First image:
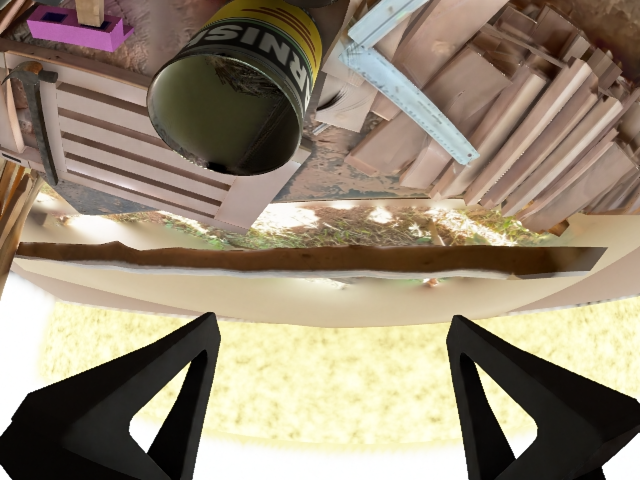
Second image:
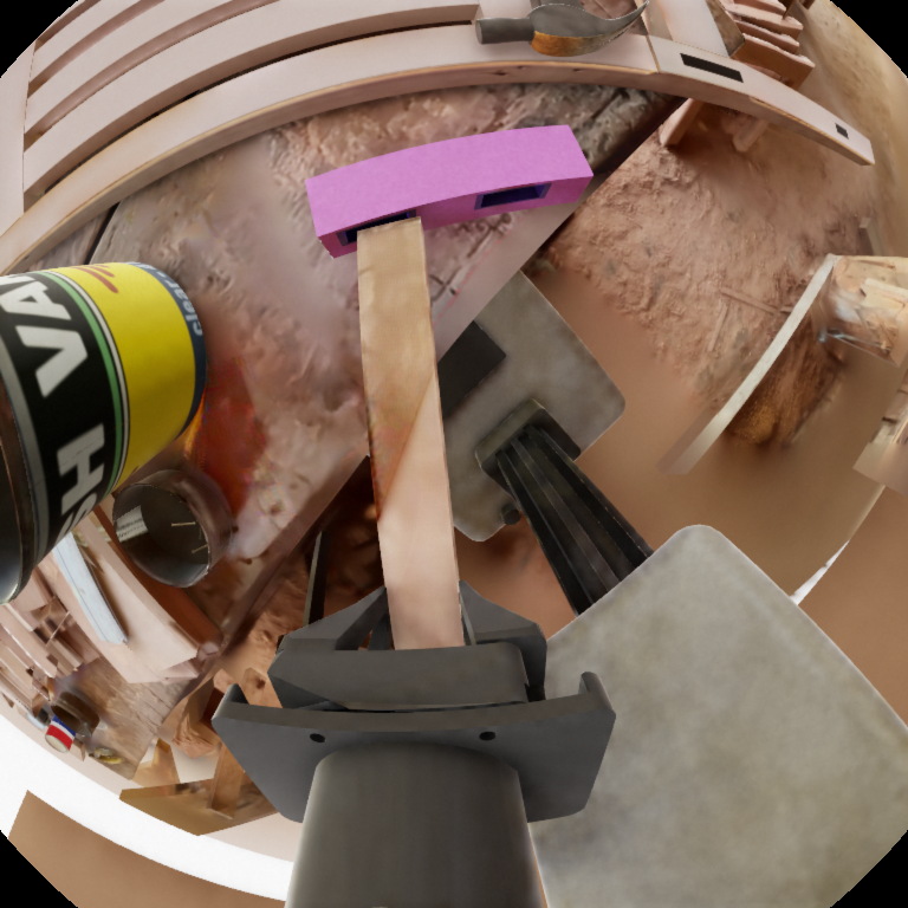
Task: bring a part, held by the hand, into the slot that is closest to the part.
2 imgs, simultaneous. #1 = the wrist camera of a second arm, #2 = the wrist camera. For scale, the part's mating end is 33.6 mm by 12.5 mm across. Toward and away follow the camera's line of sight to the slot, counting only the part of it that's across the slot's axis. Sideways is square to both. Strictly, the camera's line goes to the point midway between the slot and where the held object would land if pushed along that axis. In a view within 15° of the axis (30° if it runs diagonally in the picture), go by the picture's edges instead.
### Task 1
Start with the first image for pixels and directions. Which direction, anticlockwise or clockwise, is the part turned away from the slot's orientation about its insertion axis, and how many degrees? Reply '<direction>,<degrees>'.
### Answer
anticlockwise,6
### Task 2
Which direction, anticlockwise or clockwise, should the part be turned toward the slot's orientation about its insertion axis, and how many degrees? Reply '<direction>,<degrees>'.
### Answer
clockwise,6
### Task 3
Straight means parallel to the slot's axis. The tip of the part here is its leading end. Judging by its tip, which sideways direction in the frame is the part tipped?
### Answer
Left
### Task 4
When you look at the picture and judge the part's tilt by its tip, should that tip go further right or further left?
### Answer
The tip should go further right.
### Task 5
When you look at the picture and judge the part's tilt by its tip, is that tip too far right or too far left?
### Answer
The tip is too far left.
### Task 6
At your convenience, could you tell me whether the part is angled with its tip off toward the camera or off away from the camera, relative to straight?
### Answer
Away
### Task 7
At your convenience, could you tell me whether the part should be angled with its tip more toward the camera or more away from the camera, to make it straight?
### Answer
Toward
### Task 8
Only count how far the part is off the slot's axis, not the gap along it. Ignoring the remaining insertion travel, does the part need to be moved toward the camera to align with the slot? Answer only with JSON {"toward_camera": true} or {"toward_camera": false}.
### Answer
{"toward_camera": true}
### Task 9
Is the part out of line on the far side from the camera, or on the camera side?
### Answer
On the far side from the camera, 3.5 mm.
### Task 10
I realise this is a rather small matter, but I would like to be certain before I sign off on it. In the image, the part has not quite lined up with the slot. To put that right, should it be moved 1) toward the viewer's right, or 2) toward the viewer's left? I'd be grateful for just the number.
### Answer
1
